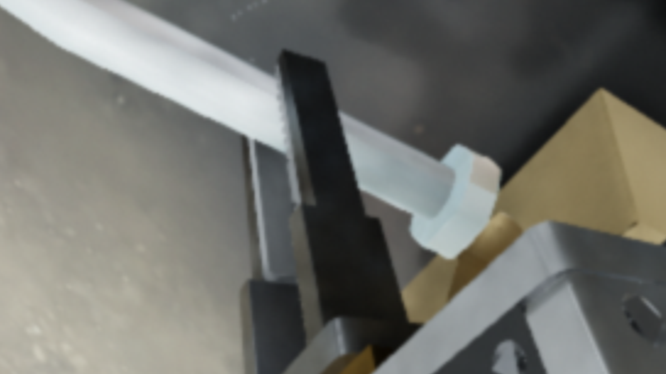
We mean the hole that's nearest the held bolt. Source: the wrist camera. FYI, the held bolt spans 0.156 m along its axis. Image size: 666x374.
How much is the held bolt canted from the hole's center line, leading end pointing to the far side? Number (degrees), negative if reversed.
0.8

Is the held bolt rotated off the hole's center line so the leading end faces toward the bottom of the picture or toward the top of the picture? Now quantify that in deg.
1.2° up

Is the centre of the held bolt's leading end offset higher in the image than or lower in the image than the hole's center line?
Higher

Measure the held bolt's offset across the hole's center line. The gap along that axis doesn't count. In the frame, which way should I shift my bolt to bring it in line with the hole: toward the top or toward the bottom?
bottom

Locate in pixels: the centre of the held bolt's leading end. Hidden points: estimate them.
(472, 210)

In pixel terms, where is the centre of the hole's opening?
(482, 270)

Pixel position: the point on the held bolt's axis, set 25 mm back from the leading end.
(402, 175)

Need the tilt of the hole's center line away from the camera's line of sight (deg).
63.6

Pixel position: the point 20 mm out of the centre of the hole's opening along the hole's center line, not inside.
(428, 244)

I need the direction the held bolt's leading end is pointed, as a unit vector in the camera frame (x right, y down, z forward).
[0.85, 0.41, 0.33]

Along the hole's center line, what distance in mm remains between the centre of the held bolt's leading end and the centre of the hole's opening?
12.3 mm

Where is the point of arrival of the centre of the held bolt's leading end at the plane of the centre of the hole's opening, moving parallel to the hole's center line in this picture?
(504, 227)
